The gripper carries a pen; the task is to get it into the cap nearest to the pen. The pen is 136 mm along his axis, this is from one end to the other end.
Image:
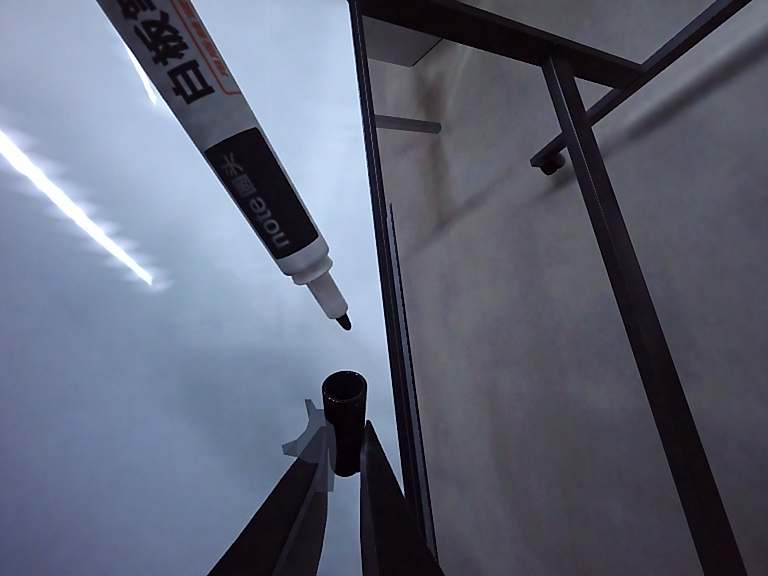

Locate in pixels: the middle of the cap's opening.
(344, 385)

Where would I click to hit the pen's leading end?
(349, 329)

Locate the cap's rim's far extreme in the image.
(344, 372)

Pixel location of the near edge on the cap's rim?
(344, 399)

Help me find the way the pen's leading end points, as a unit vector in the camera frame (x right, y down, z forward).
[0.40, 0.80, 0.45]

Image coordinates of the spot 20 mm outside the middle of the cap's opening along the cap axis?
(344, 331)

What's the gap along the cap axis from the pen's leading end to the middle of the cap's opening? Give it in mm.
15 mm

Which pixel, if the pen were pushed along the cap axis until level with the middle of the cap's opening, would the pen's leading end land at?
(349, 365)

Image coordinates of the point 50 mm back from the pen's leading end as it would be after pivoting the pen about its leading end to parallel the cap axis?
(349, 163)

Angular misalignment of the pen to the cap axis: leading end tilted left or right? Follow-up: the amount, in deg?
right, 27°

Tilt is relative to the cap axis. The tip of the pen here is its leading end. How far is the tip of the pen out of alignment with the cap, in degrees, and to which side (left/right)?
27 degrees, right

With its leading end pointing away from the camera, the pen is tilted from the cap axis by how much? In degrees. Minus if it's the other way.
+1

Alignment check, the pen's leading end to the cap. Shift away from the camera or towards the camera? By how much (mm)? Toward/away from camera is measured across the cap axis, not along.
towards, 9 mm

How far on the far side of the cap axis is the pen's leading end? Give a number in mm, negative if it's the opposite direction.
+9

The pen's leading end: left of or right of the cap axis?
right

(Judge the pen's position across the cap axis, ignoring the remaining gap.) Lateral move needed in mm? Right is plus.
-2 mm
